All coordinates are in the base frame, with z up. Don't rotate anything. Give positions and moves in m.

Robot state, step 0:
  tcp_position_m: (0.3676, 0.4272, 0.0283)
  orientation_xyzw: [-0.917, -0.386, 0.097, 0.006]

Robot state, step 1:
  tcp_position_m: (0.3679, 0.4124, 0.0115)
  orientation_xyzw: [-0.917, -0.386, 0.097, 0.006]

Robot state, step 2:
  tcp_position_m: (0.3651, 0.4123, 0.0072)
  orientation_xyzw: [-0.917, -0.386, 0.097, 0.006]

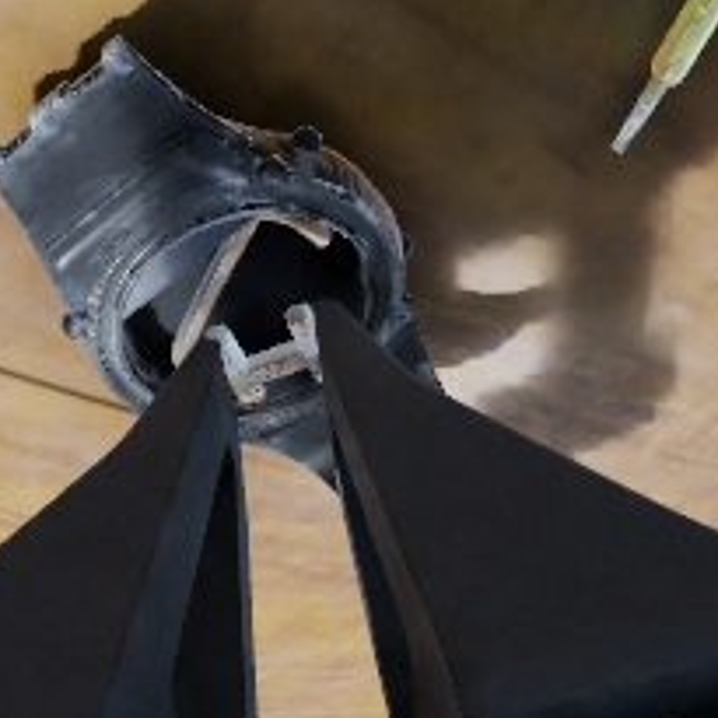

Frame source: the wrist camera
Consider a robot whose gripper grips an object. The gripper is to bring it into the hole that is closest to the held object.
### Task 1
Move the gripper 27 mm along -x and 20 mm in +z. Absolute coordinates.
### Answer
(0.3381, 0.4123, 0.0272)

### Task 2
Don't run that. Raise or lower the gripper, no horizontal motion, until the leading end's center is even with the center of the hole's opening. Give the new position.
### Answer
(0.3651, 0.4123, 0.0019)
